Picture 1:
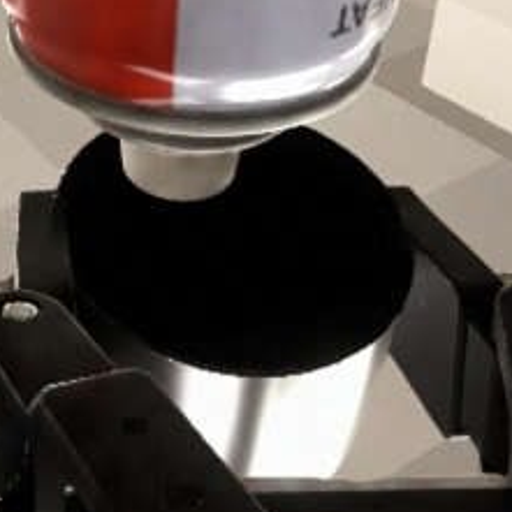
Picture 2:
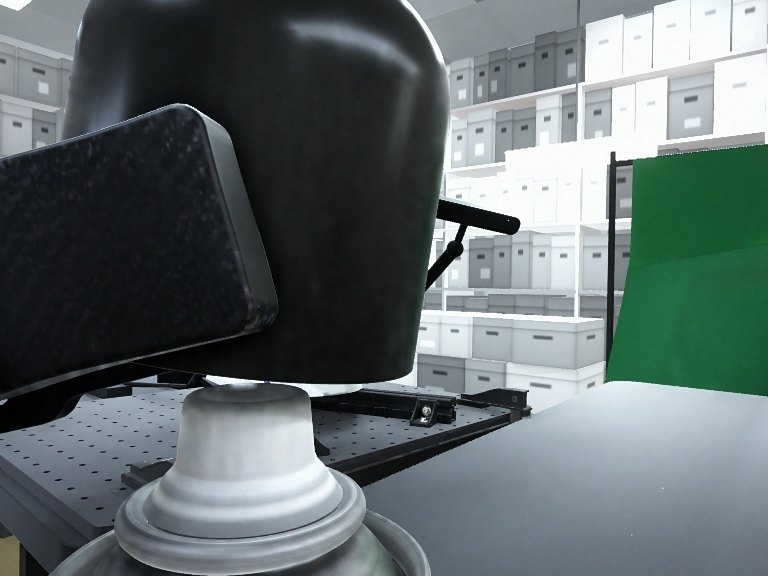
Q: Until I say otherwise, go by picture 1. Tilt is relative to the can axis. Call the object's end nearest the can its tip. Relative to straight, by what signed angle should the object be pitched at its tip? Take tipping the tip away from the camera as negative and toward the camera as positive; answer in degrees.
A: -8°
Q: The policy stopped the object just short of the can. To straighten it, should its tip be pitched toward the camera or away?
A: Its tip should be pitched away from the camera.
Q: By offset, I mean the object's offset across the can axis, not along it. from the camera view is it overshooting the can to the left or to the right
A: to the right
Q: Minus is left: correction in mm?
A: -7.8 mm
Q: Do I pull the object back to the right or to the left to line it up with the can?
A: left
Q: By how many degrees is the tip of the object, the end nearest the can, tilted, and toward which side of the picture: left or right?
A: 2° to the right
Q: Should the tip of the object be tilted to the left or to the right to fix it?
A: The tip should be tilted to the left.
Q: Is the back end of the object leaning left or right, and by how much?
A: Left, 2°
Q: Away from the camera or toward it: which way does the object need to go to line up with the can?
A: away
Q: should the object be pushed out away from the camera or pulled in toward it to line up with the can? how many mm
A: pushed out away from the camera, 2.9 mm
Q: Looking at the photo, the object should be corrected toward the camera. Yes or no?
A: No
